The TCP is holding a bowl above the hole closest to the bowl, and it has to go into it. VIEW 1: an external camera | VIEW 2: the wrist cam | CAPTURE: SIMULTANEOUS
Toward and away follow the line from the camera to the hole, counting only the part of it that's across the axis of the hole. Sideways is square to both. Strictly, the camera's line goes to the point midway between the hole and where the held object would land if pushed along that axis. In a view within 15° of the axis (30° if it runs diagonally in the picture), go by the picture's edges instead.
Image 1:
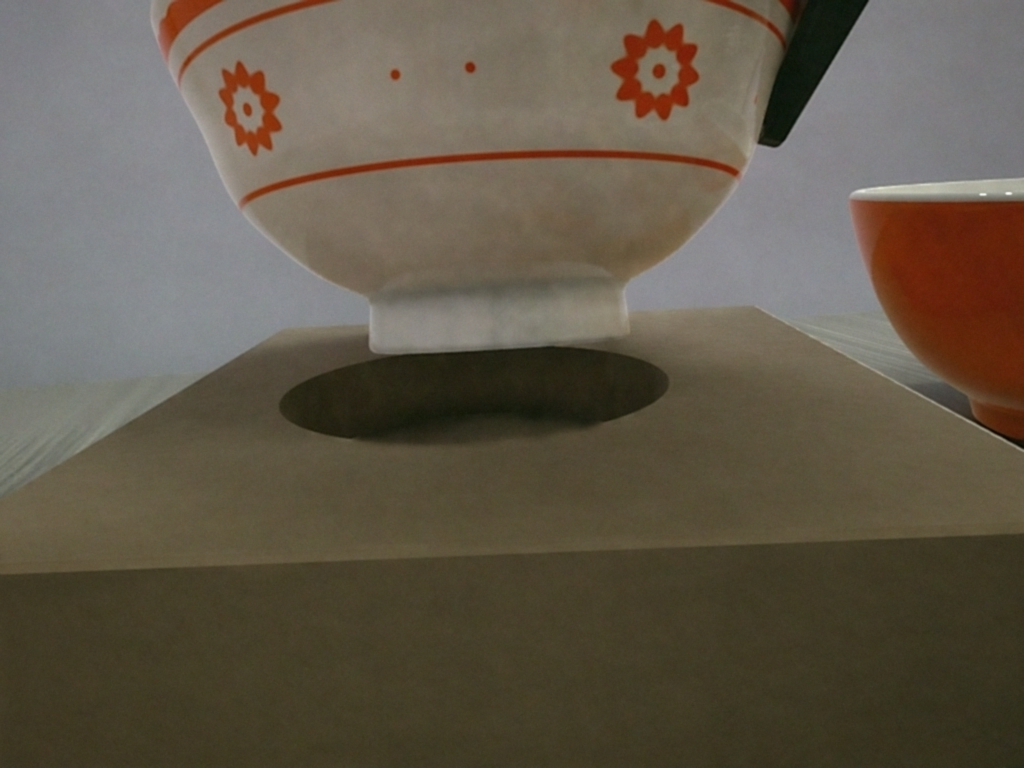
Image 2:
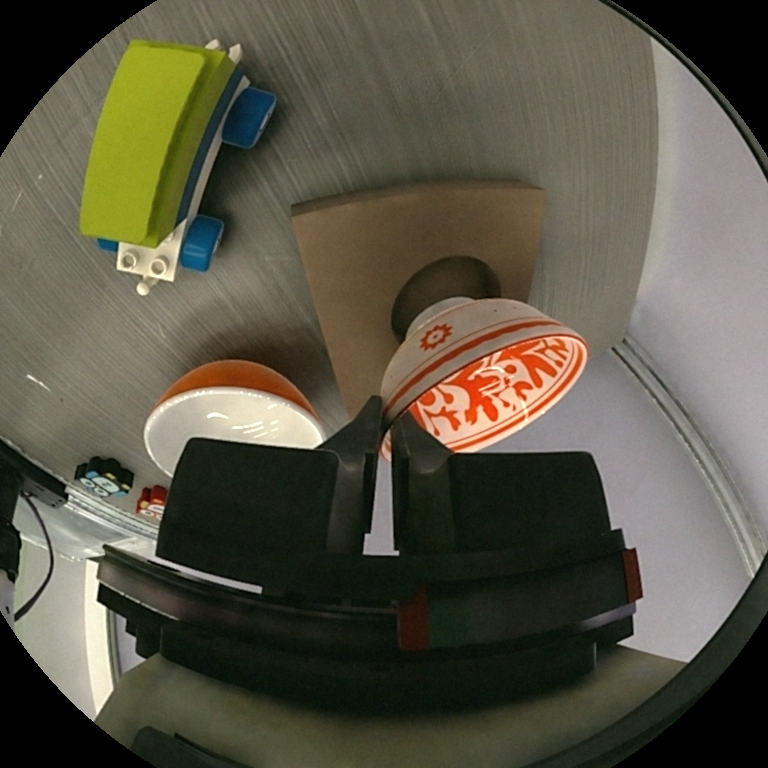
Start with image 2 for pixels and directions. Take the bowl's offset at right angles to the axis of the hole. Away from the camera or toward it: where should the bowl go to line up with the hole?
Toward it
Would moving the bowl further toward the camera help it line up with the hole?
Yes
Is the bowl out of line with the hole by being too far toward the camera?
No
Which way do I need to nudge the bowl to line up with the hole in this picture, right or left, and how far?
Right, 8.2 mm
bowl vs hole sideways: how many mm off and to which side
8.2 mm, left
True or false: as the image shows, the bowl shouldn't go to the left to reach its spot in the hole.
True
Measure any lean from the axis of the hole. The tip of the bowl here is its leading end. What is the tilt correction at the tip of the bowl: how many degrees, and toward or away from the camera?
9° away from the camera
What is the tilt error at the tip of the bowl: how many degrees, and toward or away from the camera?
9° toward the camera
